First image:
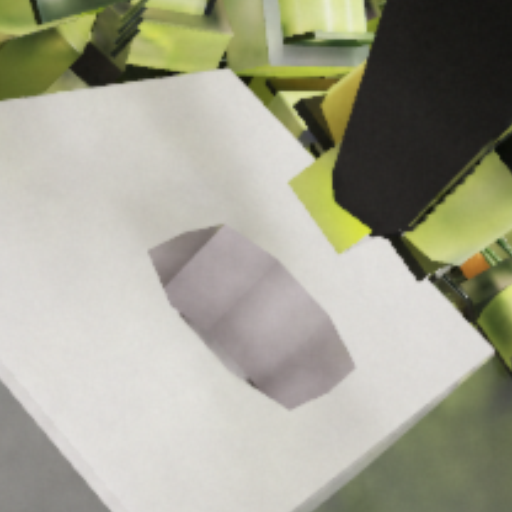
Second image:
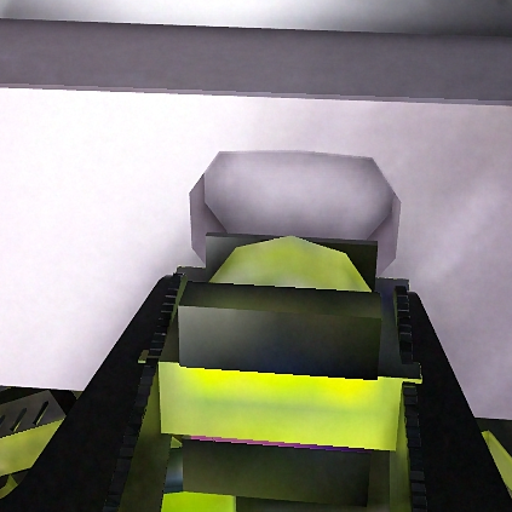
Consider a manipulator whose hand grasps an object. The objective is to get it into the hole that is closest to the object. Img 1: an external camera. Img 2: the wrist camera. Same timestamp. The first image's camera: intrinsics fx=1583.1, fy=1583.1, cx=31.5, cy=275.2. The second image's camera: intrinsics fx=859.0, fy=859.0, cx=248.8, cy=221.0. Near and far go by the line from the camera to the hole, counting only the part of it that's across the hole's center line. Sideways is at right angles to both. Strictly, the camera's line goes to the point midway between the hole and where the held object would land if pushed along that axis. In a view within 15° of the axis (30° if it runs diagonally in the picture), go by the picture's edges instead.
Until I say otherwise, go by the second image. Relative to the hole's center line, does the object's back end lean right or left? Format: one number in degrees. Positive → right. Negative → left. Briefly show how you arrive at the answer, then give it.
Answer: Leading end at [290, 304]
10 mm back along its center line: [284, 354]
If it were straight, that would be at [284, 366]
The difference has a component of 1.9 px left
At about 10.38 px/mm, that's 1.9 / 10.38 = 0.2 mm
Its back end leans asin(0.2 / 10) = 1° that way, so its leading end points right
Answer: -1

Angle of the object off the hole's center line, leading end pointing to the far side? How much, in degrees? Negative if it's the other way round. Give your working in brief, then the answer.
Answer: If it were straight, the object would be seen about 37° from end-on
It's seen about 29° from end-on
Its back end leans 37 - 29 = 8° to the near side, so its leading end points to the far side
Answer: 8

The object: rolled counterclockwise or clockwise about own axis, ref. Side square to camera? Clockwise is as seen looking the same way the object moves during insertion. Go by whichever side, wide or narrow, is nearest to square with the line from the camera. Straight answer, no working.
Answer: Counterclockwise

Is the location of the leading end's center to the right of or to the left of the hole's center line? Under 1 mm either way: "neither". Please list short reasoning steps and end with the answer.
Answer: Leading end at [290, 304], hole at [293, 225]
Gap along the axis ≈ 15.3 mm
Pushed straight in, it lands at [298, 228]
Its miss has a component of 5.4 px right
Scale that way ≈ 8.22 px/mm
Offset = 5.4 / 8.22 = 0.7 mm
Answer: neither

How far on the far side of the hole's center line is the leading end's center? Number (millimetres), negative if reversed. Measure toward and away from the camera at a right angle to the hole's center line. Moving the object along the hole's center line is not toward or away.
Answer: 0.3
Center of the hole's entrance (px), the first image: [255, 311]
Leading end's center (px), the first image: [360, 200]
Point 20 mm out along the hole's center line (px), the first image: [400, 166]
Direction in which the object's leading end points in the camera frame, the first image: [-0.67, 0.55, 0.50]
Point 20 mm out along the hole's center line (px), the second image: [281, 328]
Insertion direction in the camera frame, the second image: [0.10, -0.52, 0.85]
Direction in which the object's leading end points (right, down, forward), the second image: [0.11, -0.39, 0.91]
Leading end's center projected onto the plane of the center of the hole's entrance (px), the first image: [250, 309]

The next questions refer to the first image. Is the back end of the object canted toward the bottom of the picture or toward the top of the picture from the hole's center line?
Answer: Down

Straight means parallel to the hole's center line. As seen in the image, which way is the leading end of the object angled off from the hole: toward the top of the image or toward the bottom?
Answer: top
